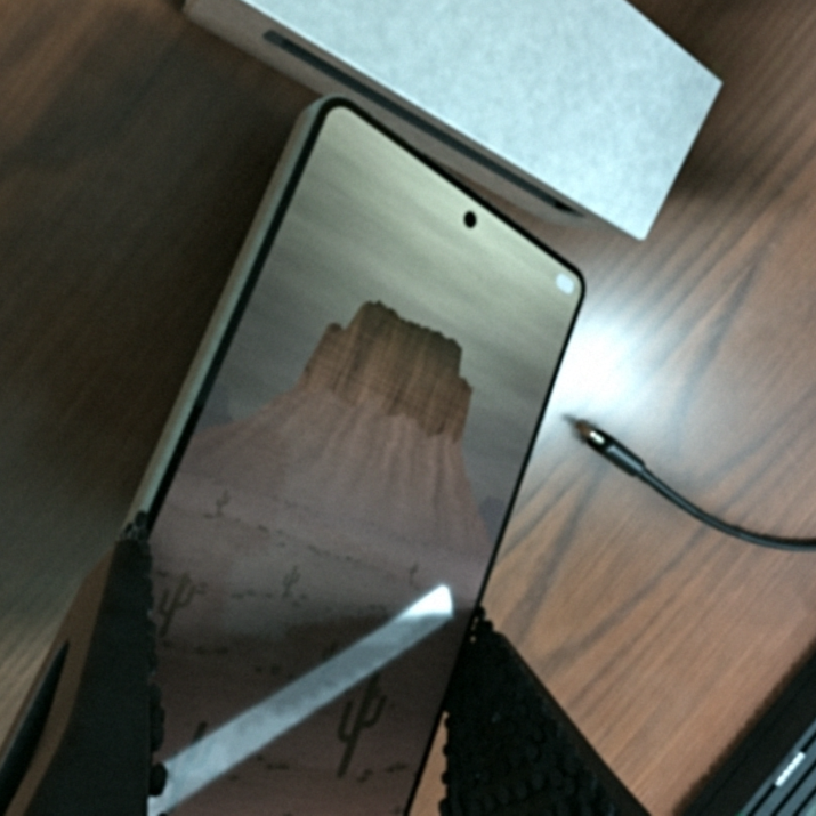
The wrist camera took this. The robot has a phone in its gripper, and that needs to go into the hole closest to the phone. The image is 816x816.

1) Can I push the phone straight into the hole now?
Not yet. Tilt the phone's tail end 3° to the left and 17° away from the viewer, pivoting on its leading end. Turn it 4° anticlockwise, as seen from its tail end. Shift the phone 10.3 mm to the left and 8.3 mm away from the viewer. Then guide it straight in.
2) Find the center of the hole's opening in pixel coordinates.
(442, 137)
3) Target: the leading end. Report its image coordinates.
(468, 195)
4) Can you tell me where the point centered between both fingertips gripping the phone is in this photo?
(323, 581)
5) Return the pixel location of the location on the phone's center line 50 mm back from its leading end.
(385, 414)
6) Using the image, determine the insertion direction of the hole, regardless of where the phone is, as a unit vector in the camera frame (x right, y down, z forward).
[0.41, -0.90, -0.15]
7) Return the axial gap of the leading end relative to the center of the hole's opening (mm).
10.3 mm
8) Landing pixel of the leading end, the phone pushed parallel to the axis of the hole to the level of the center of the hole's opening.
(489, 149)
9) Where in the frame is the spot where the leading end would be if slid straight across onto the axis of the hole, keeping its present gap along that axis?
(423, 181)
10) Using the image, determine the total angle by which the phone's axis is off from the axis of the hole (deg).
18°
